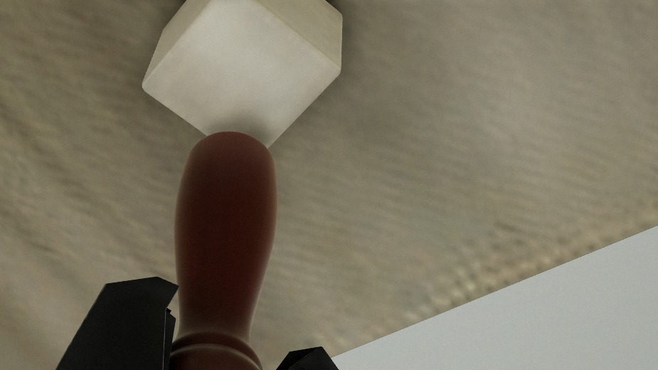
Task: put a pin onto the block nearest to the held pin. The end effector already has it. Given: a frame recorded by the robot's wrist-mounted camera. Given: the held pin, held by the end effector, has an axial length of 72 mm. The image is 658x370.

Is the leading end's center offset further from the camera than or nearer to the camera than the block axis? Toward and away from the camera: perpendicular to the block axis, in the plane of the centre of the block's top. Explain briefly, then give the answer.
Leading end at (230, 168), block at (239, 81)
Gap along the axis ≈ 9.1 mm
Pushed straight on, it lands at (234, 144)
Its miss has a component of 63.1 px further from the camera
Scale that way ≈ 4.36 px/mm
Offset = 63.1 / 4.36 = 14.5 mm
=> further
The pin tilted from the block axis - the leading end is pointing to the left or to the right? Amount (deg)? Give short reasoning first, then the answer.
Leading end at (230, 168)
50 mm back along its center line: (213, 340)
If it were straight, that would be at (205, 341)
The difference has a component of 7.8 px to the right
At about 6.43 px/mm, that's 7.8 / 6.43 = 1.2 mm
Its rear end leans asin(1.2 / 50) = 1° that way, so its leading end points to the left
=> left, 1°
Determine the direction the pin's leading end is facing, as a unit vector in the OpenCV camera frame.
[0.03, -0.61, 0.79]
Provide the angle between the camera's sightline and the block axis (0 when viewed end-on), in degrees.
28°
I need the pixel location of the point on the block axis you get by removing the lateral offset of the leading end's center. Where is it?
(236, 103)
